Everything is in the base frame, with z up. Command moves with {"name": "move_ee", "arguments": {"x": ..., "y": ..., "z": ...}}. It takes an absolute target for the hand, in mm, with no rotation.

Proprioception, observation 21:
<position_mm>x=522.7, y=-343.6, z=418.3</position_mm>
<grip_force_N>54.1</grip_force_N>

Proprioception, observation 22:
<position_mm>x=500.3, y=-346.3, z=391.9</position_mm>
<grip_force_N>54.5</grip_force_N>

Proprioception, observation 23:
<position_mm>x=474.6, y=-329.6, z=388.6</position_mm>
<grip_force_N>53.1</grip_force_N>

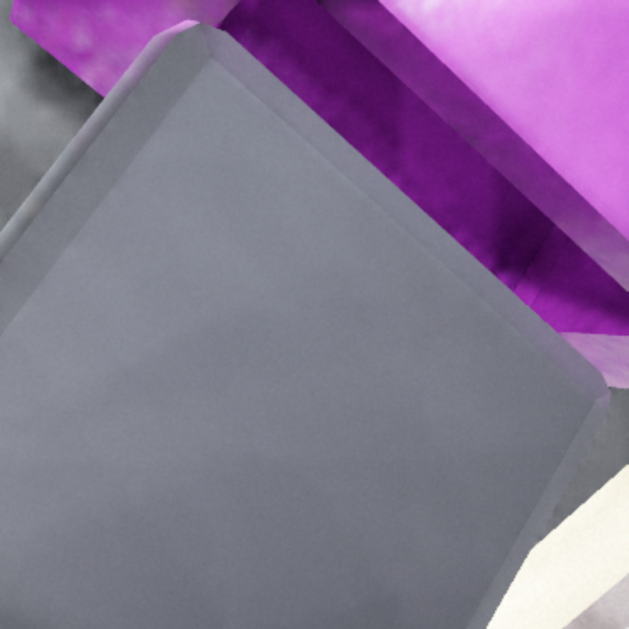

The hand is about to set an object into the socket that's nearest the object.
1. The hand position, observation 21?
x=522.7, y=-343.6, z=418.3
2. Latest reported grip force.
53.1 N
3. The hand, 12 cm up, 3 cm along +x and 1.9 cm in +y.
{"name": "move_ee", "arguments": {"x": 504.6, "y": -310.6, "z": 508.6}}
